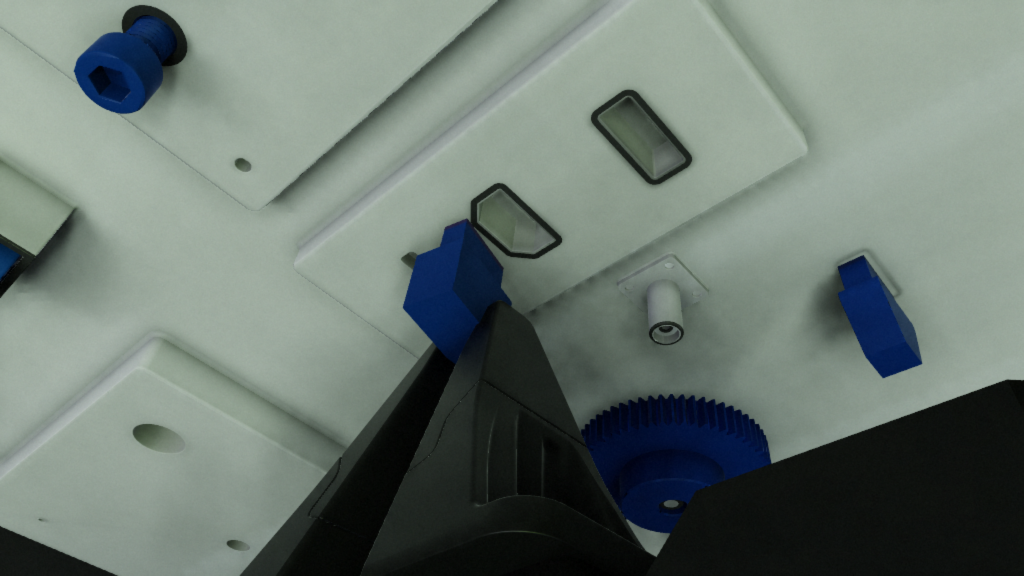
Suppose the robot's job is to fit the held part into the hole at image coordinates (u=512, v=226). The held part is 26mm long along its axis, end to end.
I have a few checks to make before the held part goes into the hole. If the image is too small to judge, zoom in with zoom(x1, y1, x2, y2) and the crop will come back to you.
zoom(330, 160, 600, 430)
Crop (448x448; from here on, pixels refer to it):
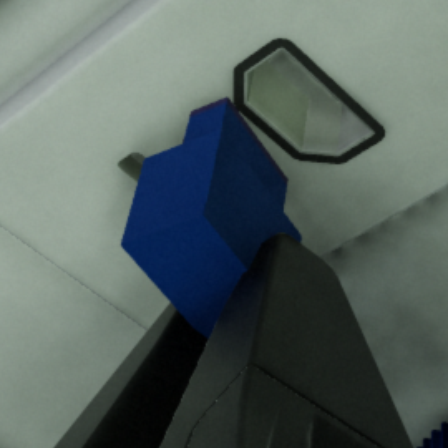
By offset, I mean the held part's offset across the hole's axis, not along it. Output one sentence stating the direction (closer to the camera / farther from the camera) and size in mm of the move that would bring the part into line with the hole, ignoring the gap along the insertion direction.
Move it 4.4 mm closer to the camera.
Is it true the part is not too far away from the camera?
No
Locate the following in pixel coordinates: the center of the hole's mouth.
(303, 110)
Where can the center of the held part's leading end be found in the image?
(234, 148)
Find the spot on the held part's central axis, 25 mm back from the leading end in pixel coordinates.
(208, 278)
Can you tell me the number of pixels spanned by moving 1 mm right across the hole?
7.1
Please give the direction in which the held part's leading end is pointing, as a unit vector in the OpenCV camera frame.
[0.09, -0.69, 0.72]
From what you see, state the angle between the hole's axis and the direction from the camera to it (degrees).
40°
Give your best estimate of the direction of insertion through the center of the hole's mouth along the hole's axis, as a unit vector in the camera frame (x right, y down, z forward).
[0.09, -0.70, 0.71]
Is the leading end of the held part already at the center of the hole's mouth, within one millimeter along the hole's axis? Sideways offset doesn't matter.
No
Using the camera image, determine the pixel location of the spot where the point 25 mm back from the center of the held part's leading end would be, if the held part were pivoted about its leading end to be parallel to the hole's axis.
(208, 280)
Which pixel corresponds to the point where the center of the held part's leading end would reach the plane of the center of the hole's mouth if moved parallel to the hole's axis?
(239, 123)
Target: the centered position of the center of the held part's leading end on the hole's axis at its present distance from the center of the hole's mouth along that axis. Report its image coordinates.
(299, 135)
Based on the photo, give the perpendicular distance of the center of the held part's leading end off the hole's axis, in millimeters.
9.7 mm
